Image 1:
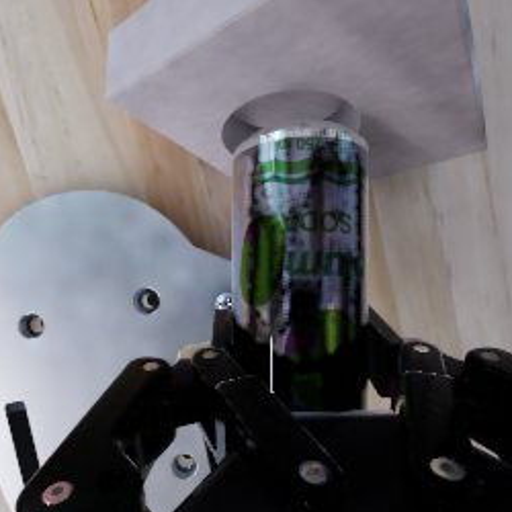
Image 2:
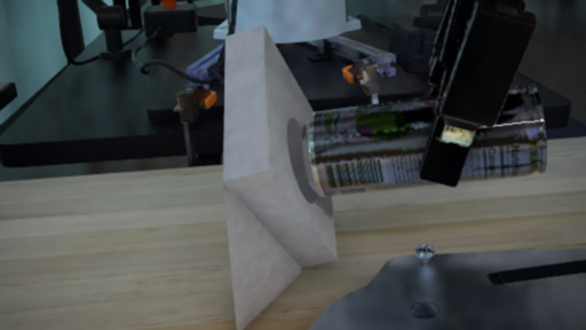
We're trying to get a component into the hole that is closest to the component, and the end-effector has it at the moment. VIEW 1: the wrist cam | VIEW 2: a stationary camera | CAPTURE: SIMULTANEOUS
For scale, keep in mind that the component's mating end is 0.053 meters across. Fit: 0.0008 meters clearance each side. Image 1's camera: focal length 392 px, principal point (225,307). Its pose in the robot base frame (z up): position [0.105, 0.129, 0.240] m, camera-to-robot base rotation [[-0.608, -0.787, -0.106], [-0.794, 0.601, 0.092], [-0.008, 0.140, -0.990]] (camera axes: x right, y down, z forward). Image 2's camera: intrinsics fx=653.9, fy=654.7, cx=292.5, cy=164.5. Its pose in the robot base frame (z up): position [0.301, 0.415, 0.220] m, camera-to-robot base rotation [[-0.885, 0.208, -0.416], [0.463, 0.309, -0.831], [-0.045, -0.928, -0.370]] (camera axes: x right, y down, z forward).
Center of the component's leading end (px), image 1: (298,145)
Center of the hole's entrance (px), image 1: (288,135)
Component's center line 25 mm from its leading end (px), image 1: (298,207)
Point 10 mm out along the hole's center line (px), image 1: (289,158)
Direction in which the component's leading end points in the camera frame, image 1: [0.00, -1.00, 0.00]
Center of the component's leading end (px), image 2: (310,155)
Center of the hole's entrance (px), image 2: (302,160)
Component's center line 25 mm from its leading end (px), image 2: (350,151)
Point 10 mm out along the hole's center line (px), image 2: (318,156)
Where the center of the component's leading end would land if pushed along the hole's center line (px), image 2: (303,157)
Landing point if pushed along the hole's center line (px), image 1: (298,134)
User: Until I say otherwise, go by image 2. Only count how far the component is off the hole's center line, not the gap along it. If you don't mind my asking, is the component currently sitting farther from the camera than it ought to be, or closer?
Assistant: farther
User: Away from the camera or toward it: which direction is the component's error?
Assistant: Away from the camera.
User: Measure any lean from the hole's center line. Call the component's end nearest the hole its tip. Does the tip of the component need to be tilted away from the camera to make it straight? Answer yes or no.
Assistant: yes
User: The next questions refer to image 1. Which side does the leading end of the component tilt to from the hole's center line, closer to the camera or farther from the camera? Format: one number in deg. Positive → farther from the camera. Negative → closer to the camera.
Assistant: -7
